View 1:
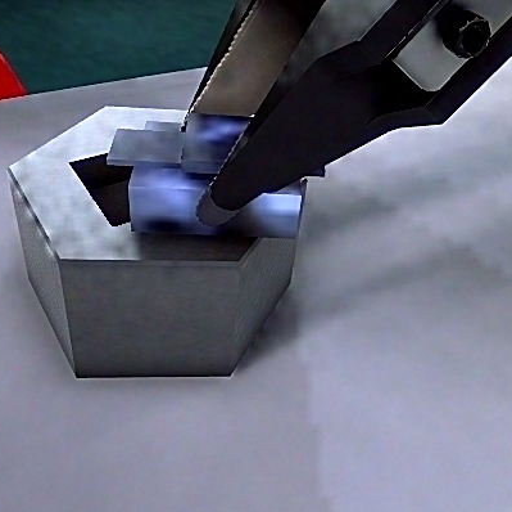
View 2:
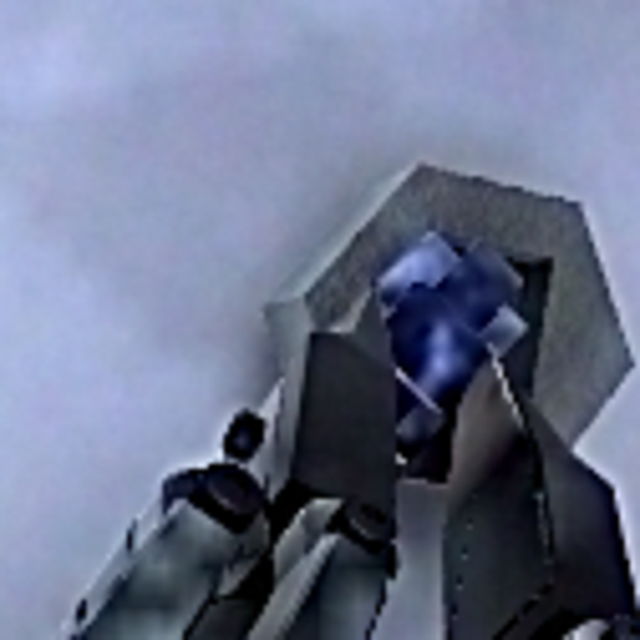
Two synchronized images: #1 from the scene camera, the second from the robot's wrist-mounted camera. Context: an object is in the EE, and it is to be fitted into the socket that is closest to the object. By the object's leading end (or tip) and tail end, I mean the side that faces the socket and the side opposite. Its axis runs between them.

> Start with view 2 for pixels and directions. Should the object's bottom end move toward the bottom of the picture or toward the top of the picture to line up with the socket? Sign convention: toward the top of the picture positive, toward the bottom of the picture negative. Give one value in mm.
1.0
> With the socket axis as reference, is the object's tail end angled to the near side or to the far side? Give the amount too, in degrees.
1 deg to the far side
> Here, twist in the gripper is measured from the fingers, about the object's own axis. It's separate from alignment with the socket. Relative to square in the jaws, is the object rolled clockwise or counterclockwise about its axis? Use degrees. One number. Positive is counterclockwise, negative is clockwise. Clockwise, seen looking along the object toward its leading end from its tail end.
-17
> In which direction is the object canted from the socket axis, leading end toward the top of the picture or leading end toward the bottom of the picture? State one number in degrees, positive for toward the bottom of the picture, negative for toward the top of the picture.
0
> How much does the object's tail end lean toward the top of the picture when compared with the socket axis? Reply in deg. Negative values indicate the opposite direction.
0
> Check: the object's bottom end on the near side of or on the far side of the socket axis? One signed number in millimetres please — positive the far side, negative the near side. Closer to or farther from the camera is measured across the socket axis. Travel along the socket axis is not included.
-12.4
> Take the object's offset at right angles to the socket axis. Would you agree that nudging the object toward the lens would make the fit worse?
Yes
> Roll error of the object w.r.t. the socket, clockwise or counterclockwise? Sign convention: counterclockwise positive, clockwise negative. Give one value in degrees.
-33
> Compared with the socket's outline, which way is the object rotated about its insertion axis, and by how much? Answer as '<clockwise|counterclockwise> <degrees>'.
clockwise 33
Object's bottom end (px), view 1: [217, 198]
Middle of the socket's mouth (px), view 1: [162, 172]
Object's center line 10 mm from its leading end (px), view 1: [219, 150]
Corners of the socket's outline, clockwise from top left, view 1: [68, 162], [201, 129], [255, 181], [112, 227]
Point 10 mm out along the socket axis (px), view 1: [161, 124]
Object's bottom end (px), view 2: [400, 349]
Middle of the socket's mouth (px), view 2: [478, 333]
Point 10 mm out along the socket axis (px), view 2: [506, 330]
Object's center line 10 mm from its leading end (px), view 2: [424, 346]
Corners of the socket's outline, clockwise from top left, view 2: [431, 229], [553, 258], [525, 434], [398, 411]
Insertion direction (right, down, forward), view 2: [-0.31, 0.19, 0.93]
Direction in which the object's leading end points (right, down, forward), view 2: [-0.32, 0.20, 0.93]
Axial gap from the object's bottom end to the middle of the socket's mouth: 0.4 mm
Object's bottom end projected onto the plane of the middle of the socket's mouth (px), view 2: [399, 349]
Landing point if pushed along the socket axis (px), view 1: [217, 200]
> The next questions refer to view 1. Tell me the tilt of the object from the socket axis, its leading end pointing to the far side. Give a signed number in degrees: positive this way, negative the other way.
0
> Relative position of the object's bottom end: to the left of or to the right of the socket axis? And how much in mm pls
9.6 mm right
